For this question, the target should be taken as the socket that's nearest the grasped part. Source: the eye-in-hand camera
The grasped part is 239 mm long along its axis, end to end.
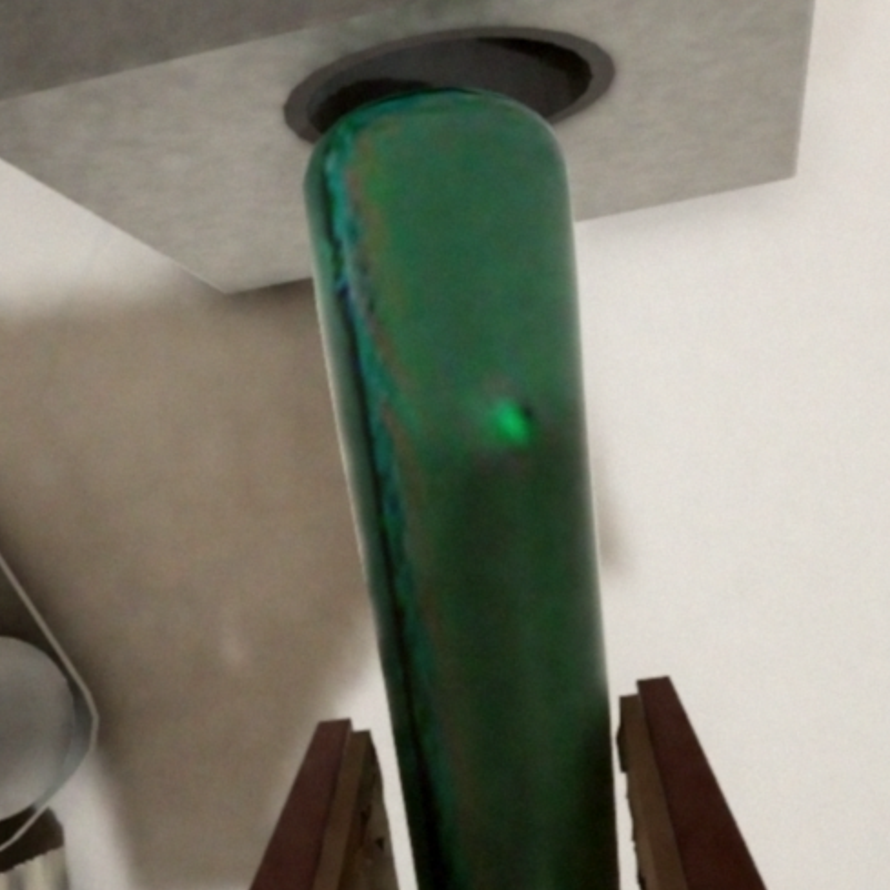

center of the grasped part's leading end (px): (431, 142)
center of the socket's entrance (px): (450, 97)
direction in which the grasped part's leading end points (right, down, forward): [-0.11, -0.87, 0.49]
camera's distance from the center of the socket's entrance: 16.0 cm
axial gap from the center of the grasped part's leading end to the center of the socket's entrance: 5 mm
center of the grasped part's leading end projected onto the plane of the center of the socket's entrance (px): (425, 107)
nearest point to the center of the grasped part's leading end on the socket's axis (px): (455, 133)
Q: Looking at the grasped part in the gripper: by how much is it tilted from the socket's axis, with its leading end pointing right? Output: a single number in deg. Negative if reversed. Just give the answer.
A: 1.1
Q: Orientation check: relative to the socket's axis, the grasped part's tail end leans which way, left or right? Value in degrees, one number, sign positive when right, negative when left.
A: -1.1
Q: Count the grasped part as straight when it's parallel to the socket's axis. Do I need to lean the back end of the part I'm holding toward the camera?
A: No.
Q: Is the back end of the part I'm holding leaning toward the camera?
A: Yes.
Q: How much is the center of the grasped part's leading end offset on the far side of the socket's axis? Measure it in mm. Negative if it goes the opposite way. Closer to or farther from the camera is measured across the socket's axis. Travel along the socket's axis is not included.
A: 2
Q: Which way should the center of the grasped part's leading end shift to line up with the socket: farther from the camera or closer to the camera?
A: closer
